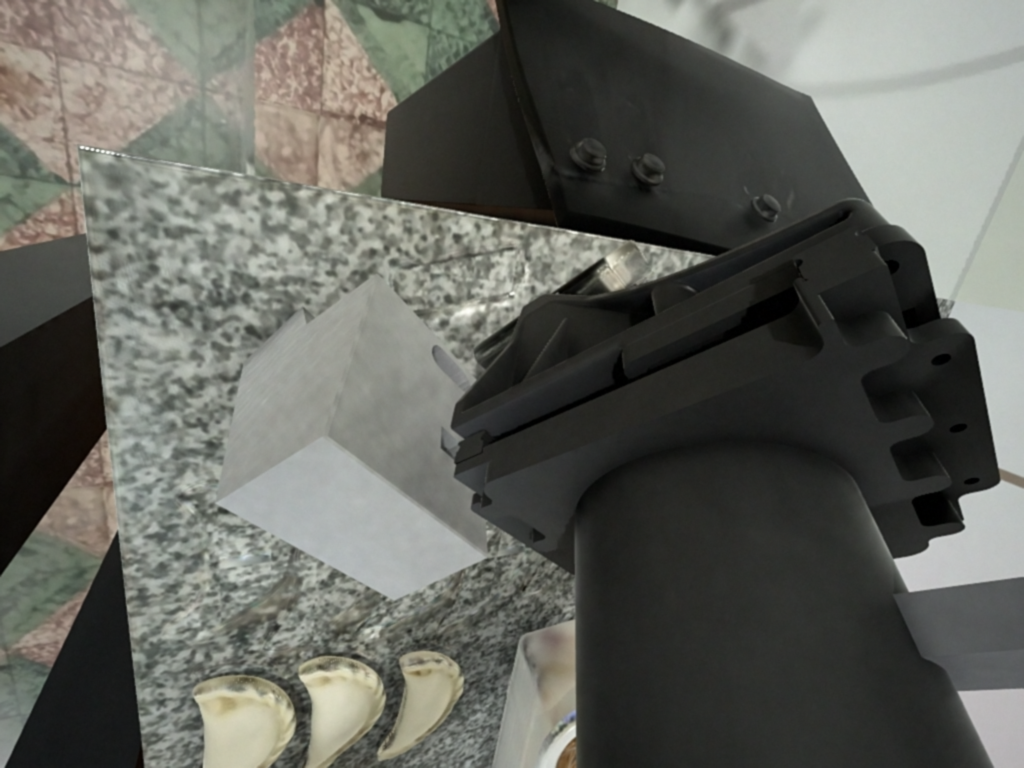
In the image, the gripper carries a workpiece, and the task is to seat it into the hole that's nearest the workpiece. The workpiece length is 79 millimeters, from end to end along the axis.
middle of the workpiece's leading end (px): (489, 367)
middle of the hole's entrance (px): (452, 369)
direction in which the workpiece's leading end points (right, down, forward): [-0.78, 0.49, 0.38]
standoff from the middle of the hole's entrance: 13 mm
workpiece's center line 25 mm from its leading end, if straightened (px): (537, 338)
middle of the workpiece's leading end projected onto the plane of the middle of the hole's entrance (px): (465, 381)
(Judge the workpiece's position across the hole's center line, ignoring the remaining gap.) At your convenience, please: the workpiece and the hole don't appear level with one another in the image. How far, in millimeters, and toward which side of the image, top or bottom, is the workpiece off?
Toward the bottom, 8 mm
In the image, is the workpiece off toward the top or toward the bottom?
Bottom
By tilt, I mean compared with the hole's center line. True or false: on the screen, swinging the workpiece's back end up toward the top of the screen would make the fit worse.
True
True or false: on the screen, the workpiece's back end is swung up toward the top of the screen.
True
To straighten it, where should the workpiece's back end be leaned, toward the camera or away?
It should be leaned away from the camera.
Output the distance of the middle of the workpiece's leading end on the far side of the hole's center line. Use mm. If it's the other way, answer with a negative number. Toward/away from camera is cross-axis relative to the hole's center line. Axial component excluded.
6
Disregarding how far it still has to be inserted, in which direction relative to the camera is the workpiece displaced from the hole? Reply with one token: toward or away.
away
